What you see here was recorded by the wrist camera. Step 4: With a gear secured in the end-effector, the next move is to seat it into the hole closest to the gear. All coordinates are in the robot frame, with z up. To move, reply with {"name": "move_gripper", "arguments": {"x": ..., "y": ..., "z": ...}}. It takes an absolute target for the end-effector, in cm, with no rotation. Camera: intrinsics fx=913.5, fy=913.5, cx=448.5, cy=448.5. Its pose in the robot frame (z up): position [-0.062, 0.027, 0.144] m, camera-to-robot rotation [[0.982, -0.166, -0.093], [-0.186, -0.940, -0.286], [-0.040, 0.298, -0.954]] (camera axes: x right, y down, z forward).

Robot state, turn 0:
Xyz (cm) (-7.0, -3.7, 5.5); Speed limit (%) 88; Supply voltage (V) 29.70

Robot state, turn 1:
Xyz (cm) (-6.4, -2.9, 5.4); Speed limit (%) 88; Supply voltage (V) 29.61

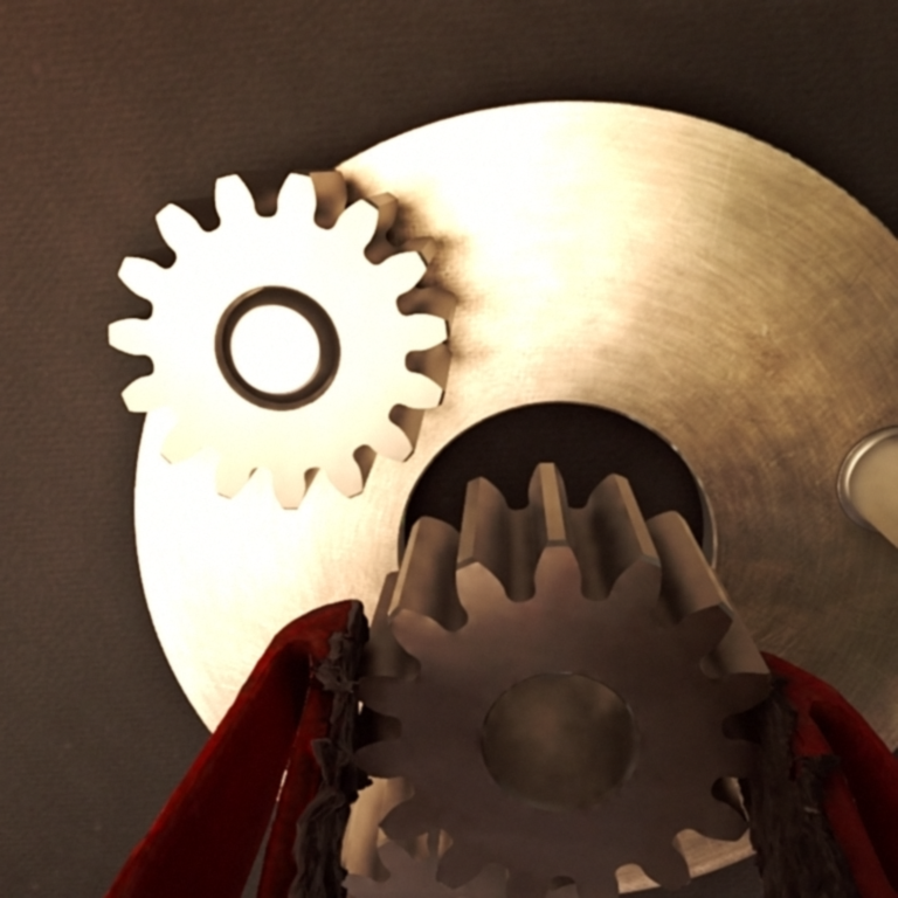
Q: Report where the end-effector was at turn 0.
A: (-7.0, -3.7, 5.5)
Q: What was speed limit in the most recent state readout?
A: 88%
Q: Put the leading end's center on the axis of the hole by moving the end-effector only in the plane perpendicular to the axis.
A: {"name": "move_gripper", "arguments": {"x": -6.2, "y": -3.5, "z": 5.4}}
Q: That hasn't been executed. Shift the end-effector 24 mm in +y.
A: {"name": "move_gripper", "arguments": {"x": -6.4, "y": -0.5, "z": 5.4}}
